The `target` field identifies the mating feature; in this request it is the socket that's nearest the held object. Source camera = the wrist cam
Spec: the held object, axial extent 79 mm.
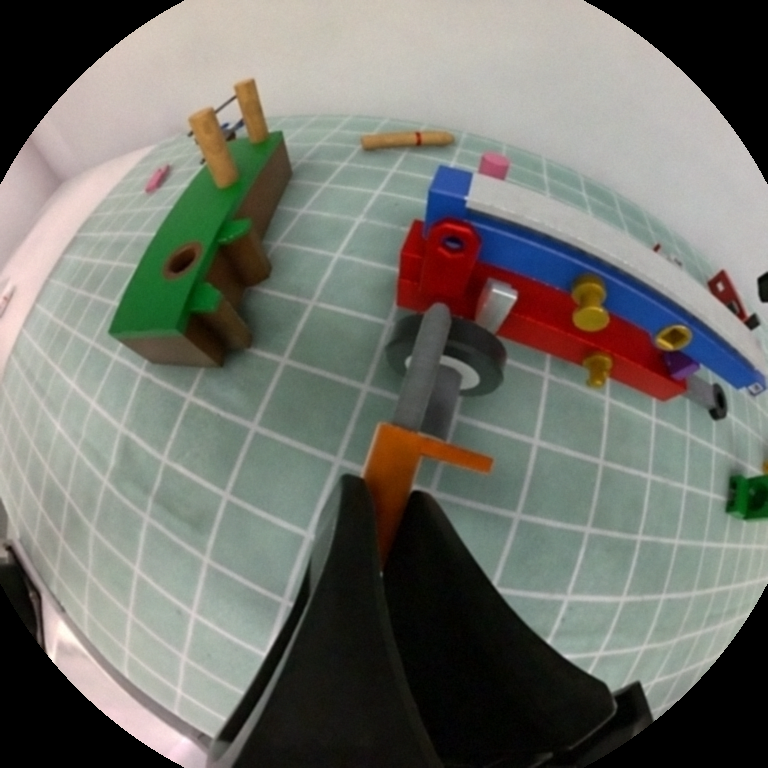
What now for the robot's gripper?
Swing the held object's rear end 9 deg to the near side, pivoting on its leading end. Move the held object 1.5 mm left and 2.6 mm to the far side. Then slide it straight in.
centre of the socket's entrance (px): [452, 246]
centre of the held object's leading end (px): [441, 306]
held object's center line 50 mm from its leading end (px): [388, 474]
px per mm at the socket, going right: 2.8
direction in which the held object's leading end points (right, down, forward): [0.31, -0.94, 0.16]
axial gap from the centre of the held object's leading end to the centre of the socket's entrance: 29.2 mm
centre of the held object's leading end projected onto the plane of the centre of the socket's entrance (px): [457, 243]
